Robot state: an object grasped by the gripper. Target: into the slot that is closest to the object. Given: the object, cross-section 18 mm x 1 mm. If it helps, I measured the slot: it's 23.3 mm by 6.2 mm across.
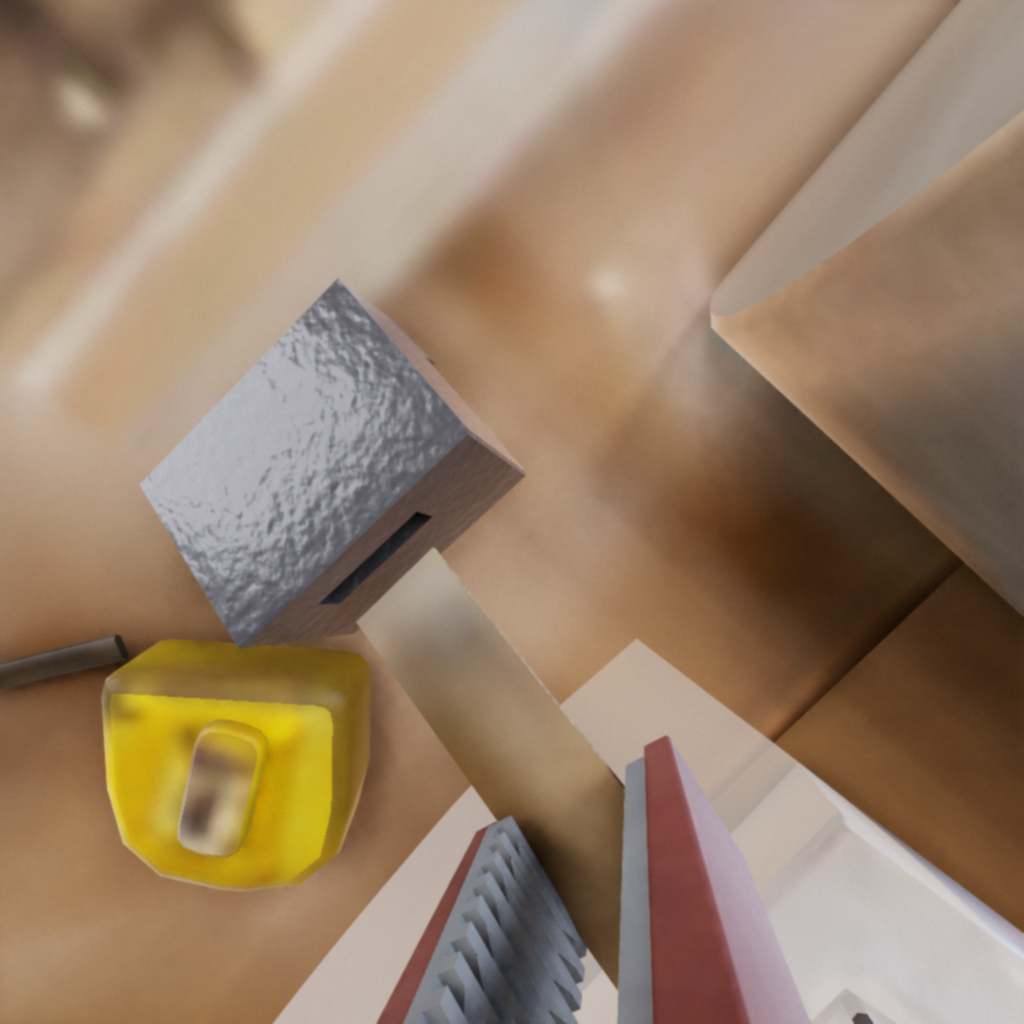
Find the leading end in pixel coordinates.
[395, 585]
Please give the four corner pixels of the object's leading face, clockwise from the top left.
[355, 621], [432, 547], [435, 547], [359, 621]
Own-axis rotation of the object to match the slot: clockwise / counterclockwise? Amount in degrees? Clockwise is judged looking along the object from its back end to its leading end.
clockwise, 2.3°
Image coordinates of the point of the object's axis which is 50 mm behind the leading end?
[604, 863]
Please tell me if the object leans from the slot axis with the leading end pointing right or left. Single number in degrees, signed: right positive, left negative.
-0.8
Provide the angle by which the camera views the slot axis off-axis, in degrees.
68.9°
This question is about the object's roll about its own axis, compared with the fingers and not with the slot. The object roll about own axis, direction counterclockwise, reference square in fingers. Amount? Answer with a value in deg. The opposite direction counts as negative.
0.9
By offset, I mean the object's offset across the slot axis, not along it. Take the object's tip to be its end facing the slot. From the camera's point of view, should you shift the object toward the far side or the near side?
The far side
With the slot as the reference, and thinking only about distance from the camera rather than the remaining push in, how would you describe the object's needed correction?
Further from the camera
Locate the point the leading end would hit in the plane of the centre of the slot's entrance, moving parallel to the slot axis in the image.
[371, 553]
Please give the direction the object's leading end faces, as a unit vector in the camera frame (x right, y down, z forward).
[-0.63, -0.73, 0.28]
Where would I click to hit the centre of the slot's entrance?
[376, 559]
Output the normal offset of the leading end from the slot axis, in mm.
4 mm
